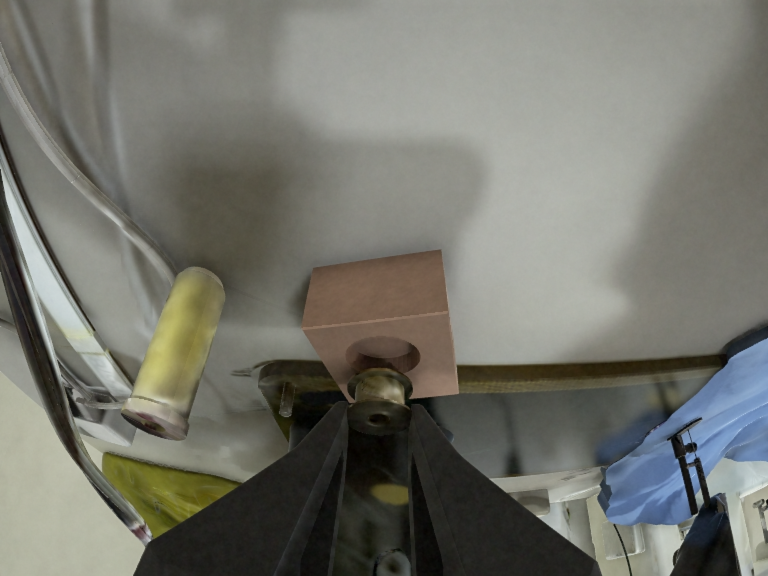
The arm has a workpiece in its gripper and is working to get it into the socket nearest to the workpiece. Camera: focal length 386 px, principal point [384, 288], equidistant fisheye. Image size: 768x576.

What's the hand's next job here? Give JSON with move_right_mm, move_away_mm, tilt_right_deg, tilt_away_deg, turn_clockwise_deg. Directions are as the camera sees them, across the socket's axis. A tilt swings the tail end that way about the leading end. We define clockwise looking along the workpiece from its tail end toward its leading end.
{"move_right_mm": 0.5, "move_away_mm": -9.2, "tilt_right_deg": 0, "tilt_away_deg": 7, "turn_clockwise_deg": 0}
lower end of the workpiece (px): [380, 387]
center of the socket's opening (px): [382, 358]
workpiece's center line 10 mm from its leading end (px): [379, 415]
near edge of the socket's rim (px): [383, 336]
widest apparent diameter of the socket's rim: 75 px
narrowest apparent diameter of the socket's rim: 40 px
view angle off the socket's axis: 58°
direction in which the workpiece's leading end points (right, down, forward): [0.02, -0.65, 0.76]
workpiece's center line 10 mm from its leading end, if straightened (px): [379, 417]
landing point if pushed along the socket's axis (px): [380, 373]
